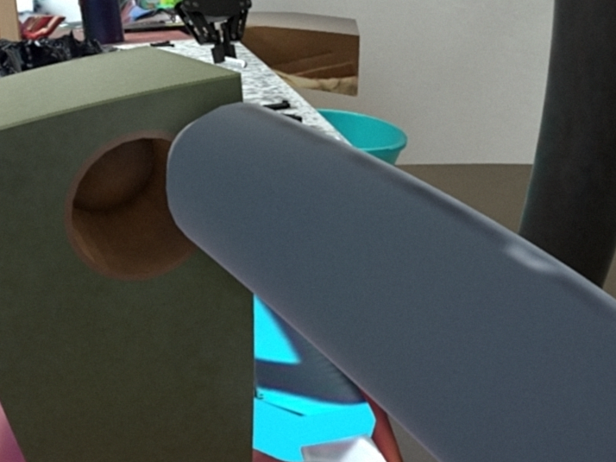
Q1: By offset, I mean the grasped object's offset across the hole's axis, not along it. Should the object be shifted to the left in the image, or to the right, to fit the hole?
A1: It should be shifted to the left.
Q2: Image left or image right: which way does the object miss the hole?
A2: Image right
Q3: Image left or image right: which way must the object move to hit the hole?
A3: Image left
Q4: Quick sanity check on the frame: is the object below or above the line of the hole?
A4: Above
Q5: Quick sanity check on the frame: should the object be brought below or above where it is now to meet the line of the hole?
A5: Below
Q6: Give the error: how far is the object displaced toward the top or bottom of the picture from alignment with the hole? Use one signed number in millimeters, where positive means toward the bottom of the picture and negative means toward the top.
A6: -9 mm
